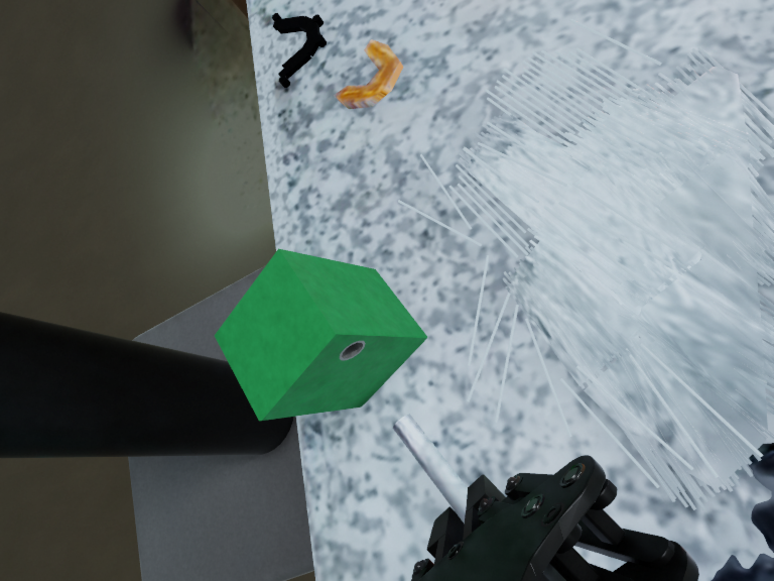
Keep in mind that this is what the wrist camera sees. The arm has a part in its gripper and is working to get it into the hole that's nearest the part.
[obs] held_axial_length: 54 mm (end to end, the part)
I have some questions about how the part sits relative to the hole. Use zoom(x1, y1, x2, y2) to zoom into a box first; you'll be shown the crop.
zoom(270, 320, 480, 530)
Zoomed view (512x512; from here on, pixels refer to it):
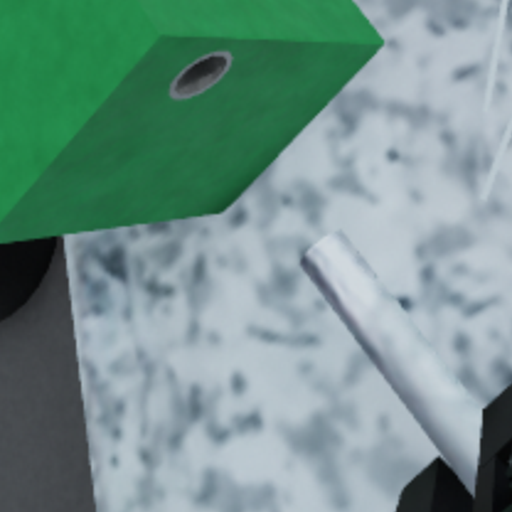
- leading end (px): [321, 248]
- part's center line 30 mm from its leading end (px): [457, 426]
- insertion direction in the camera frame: [-0.54, -0.70, 0.46]
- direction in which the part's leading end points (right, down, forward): [-0.59, -0.68, 0.43]
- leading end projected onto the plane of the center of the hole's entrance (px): [210, 83]
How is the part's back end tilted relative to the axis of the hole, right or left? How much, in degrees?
right, 3.2°
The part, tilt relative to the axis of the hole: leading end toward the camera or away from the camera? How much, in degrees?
toward, 1.5°
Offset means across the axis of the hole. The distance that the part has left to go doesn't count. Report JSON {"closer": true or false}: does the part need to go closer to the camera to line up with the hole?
{"closer": true}
